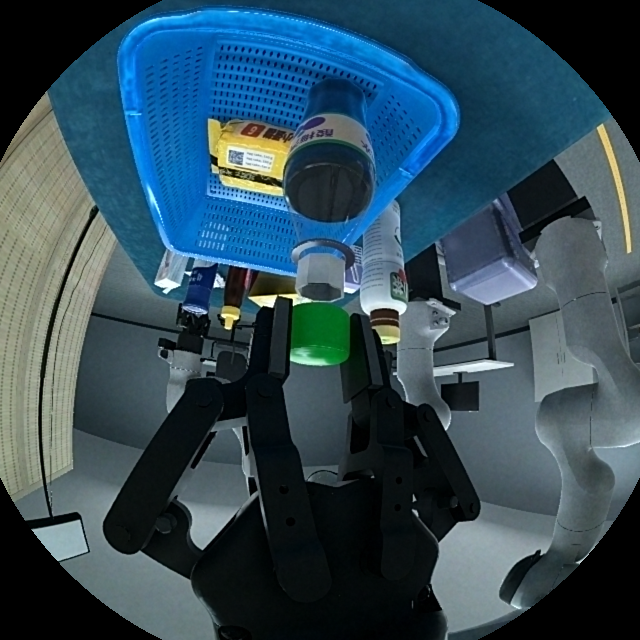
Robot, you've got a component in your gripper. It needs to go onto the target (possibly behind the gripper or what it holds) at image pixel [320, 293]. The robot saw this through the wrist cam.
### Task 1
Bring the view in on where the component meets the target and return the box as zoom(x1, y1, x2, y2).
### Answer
zoom(240, 240, 370, 370)
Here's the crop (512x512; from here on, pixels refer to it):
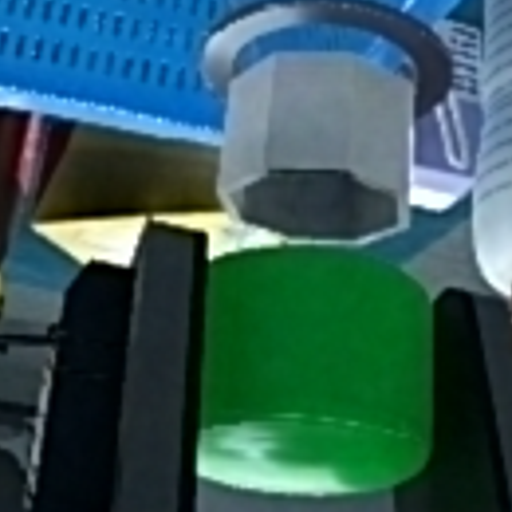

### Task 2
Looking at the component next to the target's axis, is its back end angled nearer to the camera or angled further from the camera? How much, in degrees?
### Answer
9° nearer

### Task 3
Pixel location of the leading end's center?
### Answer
(303, 308)

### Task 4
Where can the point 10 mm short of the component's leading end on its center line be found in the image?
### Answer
(298, 386)

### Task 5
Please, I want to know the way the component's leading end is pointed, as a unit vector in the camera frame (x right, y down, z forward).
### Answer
[0.05, -0.90, 0.43]

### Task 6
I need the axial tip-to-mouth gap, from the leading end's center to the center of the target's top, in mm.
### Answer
13.6

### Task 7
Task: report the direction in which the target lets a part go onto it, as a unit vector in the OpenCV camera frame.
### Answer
[0.07, -0.95, 0.29]

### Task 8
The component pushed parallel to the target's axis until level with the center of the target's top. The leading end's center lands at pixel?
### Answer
(312, 204)

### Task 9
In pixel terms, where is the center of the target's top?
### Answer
(315, 210)
